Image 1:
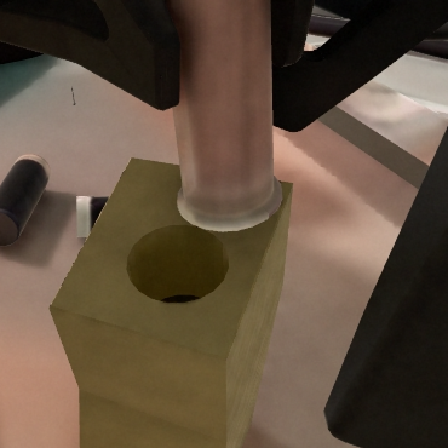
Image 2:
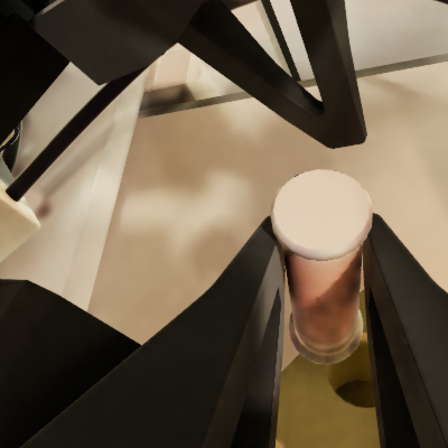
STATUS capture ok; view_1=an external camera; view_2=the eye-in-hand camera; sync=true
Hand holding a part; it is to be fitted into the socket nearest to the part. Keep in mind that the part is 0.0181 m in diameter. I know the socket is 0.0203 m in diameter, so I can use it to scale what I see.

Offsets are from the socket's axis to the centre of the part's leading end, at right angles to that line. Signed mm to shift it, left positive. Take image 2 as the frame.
-10 mm
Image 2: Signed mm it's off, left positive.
10 mm
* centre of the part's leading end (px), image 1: (228, 201)
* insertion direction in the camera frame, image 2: [0.00, 0.78, 0.62]
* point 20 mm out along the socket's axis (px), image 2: (369, 325)
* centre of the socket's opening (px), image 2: (365, 367)
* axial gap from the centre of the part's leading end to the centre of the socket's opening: 16 mm
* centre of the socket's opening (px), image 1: (176, 262)
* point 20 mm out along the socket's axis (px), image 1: (169, 196)
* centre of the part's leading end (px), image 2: (326, 327)
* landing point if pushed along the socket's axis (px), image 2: (326, 360)
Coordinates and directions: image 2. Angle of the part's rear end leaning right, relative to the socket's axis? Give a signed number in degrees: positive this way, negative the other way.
-0.3
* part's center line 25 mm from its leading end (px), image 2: (324, 280)
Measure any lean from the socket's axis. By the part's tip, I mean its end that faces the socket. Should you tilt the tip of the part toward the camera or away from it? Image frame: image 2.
toward
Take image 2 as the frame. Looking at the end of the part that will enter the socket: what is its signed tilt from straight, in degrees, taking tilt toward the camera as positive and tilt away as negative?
-9.2°
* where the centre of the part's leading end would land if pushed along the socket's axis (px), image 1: (228, 253)
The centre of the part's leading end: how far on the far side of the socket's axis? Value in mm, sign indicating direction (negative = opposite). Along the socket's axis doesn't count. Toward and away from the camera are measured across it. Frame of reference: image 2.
1
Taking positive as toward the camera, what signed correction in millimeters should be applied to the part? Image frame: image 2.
+1 mm
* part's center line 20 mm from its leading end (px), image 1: (221, 109)
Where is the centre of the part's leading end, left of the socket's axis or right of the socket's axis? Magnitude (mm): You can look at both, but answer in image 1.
right, 10 mm
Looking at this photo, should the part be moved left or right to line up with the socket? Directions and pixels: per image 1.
It should be moved left.
